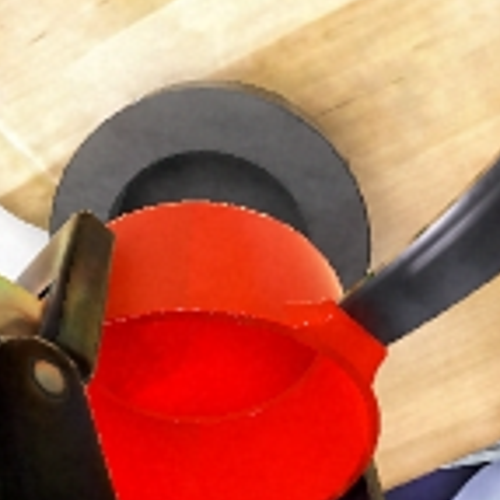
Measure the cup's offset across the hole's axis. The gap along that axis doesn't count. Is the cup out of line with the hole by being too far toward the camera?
Yes

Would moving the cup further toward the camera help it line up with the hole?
No

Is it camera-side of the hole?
Yes.

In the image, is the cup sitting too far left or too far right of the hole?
Right

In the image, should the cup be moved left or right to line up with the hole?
Left

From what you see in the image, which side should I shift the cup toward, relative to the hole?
The left

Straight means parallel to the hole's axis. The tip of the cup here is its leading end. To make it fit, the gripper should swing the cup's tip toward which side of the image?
Right

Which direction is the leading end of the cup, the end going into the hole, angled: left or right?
left

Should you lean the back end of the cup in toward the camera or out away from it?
toward

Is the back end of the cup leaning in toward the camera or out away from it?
away
